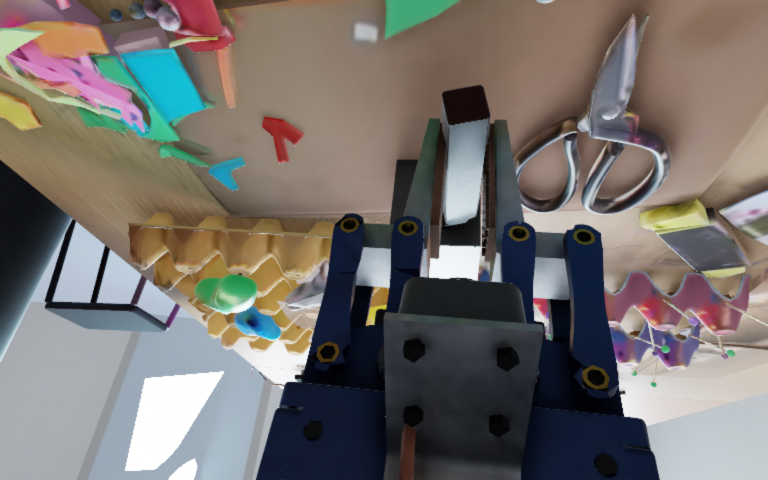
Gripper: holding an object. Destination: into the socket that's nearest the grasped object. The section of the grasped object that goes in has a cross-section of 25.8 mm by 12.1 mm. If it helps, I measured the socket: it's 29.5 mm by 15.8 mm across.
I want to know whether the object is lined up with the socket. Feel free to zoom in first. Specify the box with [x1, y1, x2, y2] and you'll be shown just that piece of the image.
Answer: [370, 60, 590, 280]
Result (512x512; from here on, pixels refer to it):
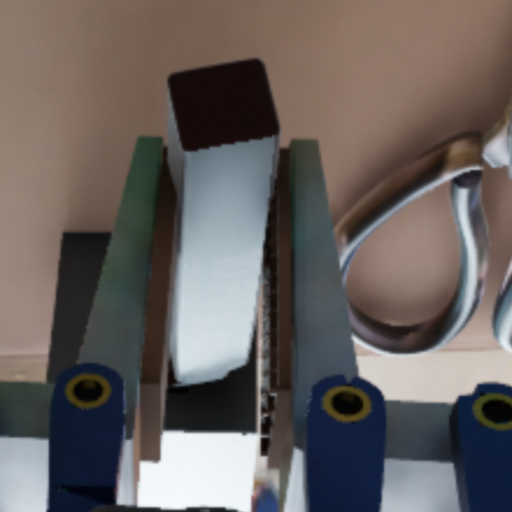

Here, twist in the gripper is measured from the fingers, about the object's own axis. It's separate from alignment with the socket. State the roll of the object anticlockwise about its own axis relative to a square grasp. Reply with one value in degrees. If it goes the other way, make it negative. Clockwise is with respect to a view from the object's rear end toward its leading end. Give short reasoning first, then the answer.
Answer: Across its leading end, its midline runs from (163, 368) to (222, 357)
Square in the fingers, that would run from (163, 361) to (222, 364)
So it's rolled about 15° anticlockwise
Answer: 15

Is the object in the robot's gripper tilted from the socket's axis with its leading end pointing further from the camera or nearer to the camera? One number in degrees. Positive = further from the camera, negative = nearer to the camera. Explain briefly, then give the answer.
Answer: If it were straight, the object would be seen about 33° from end-on
It's seen about 16° from end-on
Its rear end leans 33 - 16 = 17° nearer to the camera, so its leading end points further from the camera
Answer: 17

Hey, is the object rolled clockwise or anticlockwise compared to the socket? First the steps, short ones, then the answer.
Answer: Across its leading end, its midline runs from (163, 368) to (222, 357)
Matched to the socket, that would run from (163, 362) to (222, 363)
So it's rolled about 13° anticlockwise
Answer: Anticlockwise

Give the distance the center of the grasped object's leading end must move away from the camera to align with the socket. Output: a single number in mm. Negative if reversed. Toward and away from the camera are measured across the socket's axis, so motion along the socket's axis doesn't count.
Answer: 1.5

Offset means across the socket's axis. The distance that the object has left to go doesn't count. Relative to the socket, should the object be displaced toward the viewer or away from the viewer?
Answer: Away from the viewer
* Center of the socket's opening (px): (133, 367)
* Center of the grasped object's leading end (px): (193, 363)
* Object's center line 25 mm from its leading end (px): (194, 333)
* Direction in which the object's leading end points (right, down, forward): [0.13, 0.23, 0.96]
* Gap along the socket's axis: 3.0 mm
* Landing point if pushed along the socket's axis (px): (193, 369)
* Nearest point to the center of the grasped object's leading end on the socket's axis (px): (133, 361)
